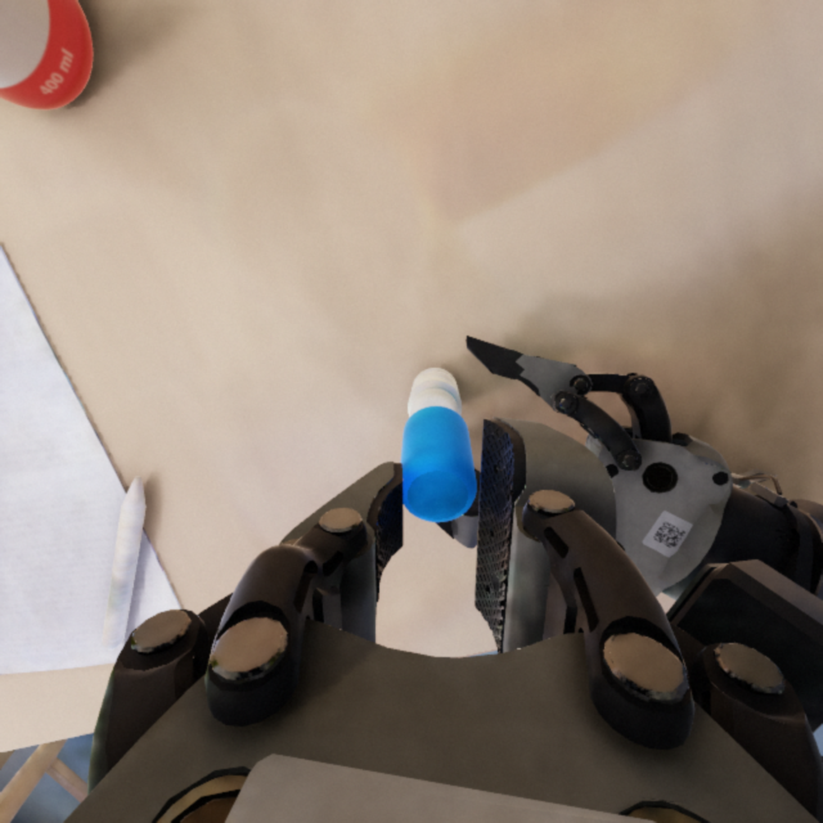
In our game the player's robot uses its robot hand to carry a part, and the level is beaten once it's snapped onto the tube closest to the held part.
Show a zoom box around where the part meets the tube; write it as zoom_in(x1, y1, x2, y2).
zoom_in(350, 360, 530, 540)
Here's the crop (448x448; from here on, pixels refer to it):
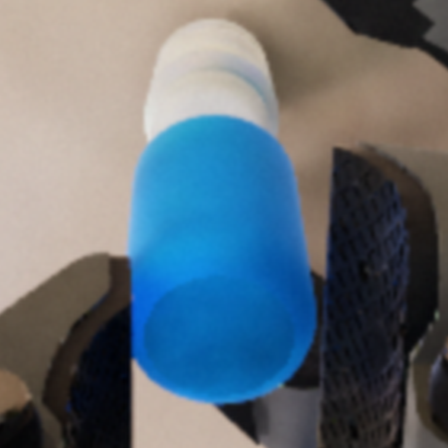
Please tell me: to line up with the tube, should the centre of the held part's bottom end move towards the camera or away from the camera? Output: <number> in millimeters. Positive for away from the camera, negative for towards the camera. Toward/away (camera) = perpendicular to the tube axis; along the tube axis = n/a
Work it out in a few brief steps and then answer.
Leading end at [213, 186], tube at [211, 144]
Gap along the axis ≈ 25.4 mm
Pushed straight on, it lands at [213, 141]
Its miss has a component of 3.1 px towards the camera
Scale that way ≈ 5.48 px/mm
Offset = 3.1 / 5.48 = 0.6 mm
=> 0.6
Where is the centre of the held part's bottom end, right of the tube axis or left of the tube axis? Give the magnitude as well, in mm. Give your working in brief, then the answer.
Leading end at [213, 186], tube at [211, 144]
Gap along the axis ≈ 25.4 mm
Pushed straight on, it lands at [213, 141]
Its miss has a component of 1.8 px right
Scale that way ≈ 5.7 px/mm
Offset = 1.8 / 5.7 = 0.3 mm
=> right, 0.3 mm
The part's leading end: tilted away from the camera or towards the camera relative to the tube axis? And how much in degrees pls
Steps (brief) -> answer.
Leading end at [213, 186]
30 mm back along its center line: [217, 307]
If it were straight, that would be at [214, 261]
The difference has a component of 48.0 px away from the camera
At about 7.45 px/mm, that's 48.0 / 7.45 = 6.4 mm
Its rear end leans asin(6.4 / 30) = 12° that way, so its leading end points towards the camera
=> towards, 12°
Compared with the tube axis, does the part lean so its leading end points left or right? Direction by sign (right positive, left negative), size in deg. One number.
-1
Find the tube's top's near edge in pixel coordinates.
[211, 82]
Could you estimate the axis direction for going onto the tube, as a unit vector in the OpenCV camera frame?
[0.05, -0.26, 0.97]
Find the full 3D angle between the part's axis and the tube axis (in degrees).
12°
